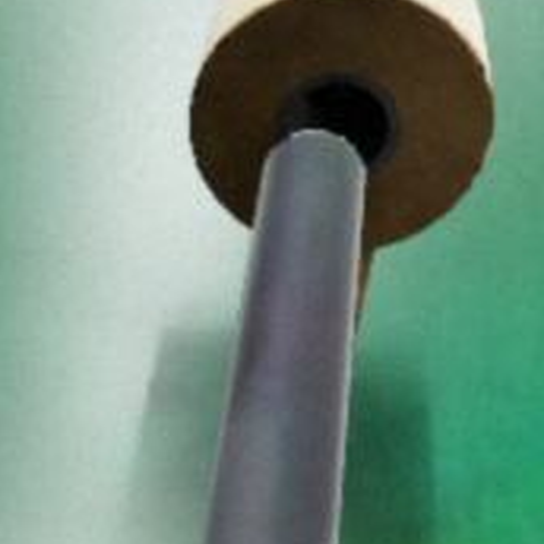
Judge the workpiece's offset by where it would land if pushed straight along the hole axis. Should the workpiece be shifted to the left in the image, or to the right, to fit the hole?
It should be shifted to the right.
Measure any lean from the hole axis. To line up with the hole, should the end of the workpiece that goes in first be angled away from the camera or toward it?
away
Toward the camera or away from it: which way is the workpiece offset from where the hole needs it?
Away
